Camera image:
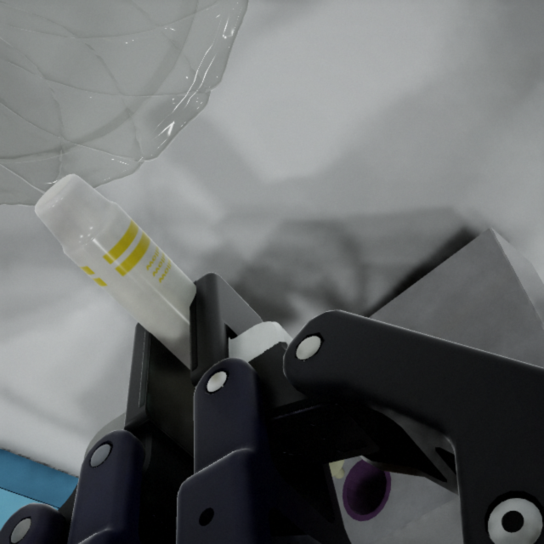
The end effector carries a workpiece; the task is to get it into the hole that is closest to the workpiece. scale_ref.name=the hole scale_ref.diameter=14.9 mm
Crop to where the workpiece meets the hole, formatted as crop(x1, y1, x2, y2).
crop(300, 410, 430, 540)
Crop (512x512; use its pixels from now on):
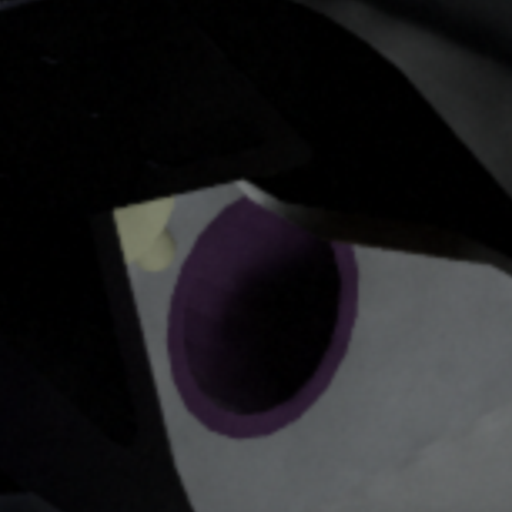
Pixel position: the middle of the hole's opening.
(259, 309)
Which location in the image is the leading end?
(164, 259)
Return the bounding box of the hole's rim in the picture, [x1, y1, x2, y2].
[183, 208, 339, 414]
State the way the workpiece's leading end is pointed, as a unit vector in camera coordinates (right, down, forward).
[0.57, 0.66, 0.48]
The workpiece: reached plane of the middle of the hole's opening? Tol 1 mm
No
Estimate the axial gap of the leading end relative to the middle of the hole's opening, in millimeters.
7.4
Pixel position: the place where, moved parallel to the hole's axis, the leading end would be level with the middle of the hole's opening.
(233, 291)
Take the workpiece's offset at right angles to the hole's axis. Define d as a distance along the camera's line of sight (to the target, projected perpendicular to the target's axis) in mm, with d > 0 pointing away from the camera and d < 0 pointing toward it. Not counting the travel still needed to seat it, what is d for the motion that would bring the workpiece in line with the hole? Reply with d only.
-3.1
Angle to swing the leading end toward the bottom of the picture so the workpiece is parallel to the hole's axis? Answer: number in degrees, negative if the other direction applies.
-14
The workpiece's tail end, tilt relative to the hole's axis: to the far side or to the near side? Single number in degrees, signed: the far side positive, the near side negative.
-5
